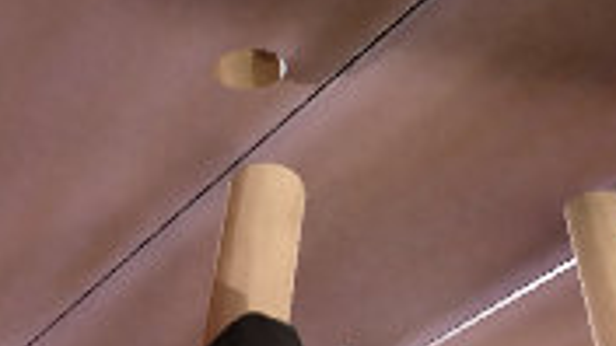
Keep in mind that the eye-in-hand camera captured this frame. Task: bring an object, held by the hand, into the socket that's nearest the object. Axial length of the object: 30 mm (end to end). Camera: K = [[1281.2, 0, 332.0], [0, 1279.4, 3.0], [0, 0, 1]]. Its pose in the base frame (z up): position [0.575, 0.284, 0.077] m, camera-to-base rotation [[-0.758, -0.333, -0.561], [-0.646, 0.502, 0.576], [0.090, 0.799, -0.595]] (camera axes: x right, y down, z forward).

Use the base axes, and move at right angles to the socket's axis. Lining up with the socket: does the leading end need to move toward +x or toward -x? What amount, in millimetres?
3 mm +x
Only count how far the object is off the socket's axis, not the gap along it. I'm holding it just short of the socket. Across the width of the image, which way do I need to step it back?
To the left.
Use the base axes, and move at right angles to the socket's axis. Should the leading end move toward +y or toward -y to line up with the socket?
-y
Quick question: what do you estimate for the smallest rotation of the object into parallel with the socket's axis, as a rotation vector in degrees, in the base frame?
[5, -10, 0]
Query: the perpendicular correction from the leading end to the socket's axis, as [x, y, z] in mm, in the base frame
[3.0, -2.3, 0.0]
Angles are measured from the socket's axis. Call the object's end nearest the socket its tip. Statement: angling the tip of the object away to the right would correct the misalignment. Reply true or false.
false
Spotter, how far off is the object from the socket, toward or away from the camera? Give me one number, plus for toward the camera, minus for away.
-4 mm
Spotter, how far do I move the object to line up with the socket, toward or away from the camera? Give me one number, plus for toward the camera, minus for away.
+4 mm
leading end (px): [268, 179]
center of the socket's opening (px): [249, 69]
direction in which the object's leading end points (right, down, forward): [0.10, -0.77, 0.63]
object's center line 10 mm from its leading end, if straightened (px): [277, 306]
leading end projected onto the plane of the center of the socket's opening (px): [263, 95]
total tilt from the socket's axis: 11 degrees
